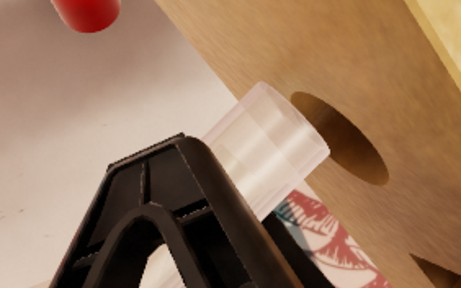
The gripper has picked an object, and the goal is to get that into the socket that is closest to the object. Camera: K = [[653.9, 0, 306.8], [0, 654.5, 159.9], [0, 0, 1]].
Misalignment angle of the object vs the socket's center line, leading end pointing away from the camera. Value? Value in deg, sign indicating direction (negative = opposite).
-9

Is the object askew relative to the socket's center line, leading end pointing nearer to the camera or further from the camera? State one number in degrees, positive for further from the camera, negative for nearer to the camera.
-9

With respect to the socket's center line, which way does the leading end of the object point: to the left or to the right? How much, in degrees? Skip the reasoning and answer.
Right, 1 degree

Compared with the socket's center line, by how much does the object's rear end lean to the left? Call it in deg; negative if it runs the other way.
1

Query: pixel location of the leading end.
[294, 117]

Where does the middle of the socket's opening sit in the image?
[338, 140]

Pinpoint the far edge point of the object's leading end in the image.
[291, 123]

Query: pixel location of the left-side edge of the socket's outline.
[291, 94]

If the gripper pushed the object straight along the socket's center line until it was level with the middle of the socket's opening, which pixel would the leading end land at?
[302, 109]

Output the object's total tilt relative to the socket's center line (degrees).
9 degrees
